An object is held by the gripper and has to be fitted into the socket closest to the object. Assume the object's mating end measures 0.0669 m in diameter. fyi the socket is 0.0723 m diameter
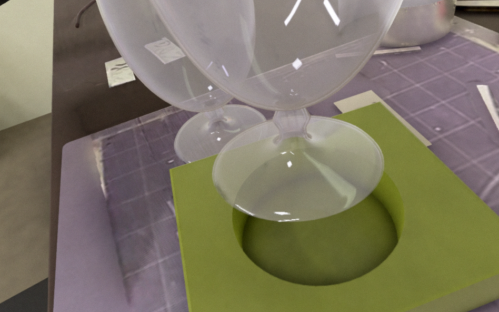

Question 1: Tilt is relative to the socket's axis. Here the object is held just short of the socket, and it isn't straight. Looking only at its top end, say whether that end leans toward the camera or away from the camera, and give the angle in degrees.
Away from the camera, 8°

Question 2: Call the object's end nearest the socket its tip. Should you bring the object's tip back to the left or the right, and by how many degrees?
The right, 2°

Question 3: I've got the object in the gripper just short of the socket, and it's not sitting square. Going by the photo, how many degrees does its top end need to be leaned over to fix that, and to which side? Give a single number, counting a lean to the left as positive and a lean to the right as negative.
2°

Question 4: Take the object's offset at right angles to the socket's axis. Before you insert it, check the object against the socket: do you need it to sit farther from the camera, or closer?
Closer

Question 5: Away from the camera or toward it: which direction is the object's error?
Away from the camera.

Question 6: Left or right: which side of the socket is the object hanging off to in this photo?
left
